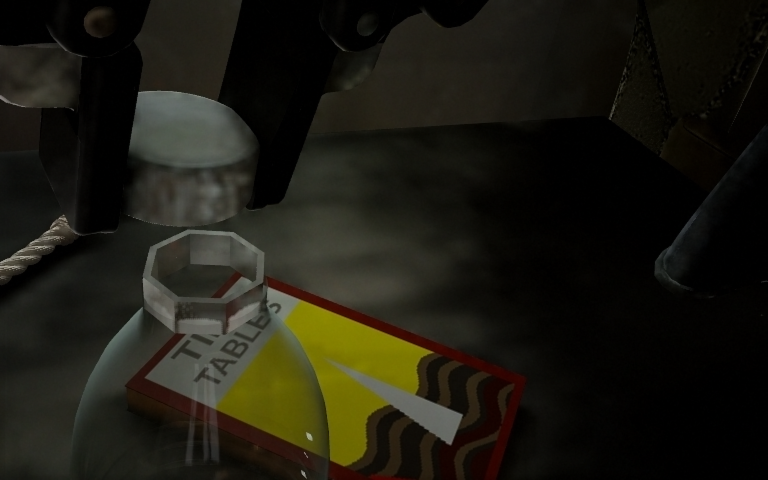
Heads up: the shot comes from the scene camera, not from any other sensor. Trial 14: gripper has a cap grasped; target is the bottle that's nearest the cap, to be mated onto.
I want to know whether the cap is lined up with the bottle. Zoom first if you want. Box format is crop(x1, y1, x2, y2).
crop(0, 20, 340, 360)
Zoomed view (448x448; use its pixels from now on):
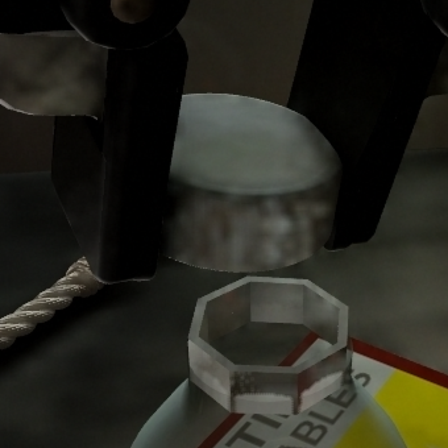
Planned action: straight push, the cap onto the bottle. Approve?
No. Tilt the cap's back end 6° to the left, pivoting on its bottom. Shift the cap 6 mm to the right and 5 mm toward the viewer. Then push it straight on.
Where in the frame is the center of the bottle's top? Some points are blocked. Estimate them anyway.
(271, 321)
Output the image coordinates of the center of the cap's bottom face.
(229, 211)
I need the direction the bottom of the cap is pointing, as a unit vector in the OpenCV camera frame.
[-0.26, 0.78, 0.57]
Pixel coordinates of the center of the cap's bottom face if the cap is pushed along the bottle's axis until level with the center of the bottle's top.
(231, 300)
